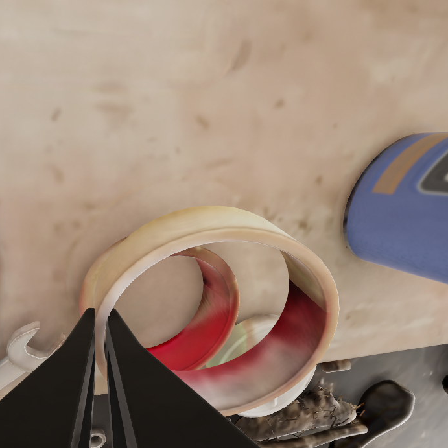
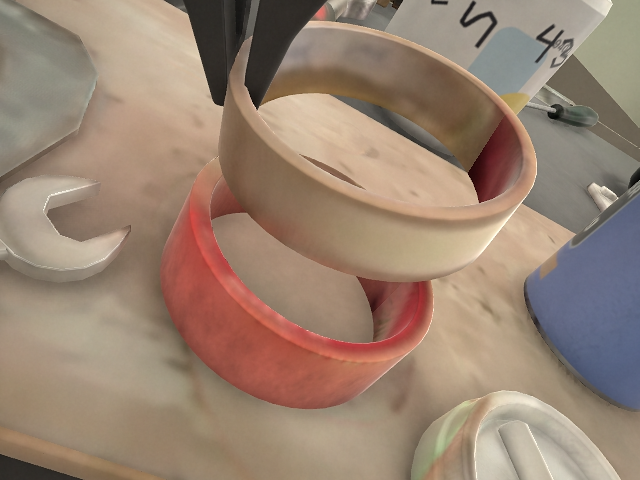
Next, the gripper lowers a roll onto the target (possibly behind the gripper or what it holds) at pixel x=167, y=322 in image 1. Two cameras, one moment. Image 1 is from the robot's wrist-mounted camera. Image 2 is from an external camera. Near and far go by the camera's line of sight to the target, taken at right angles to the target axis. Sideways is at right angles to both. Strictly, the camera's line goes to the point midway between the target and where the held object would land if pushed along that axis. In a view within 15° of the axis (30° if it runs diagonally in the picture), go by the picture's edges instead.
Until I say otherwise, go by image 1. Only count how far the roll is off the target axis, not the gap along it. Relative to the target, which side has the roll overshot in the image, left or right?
Right

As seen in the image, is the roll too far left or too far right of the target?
Too far right

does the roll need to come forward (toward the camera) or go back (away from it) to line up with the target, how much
back, 11.6 mm

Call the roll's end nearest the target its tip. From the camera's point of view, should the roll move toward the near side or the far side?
Toward the far side.

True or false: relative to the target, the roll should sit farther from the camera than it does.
True

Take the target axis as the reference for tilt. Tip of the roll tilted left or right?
Right
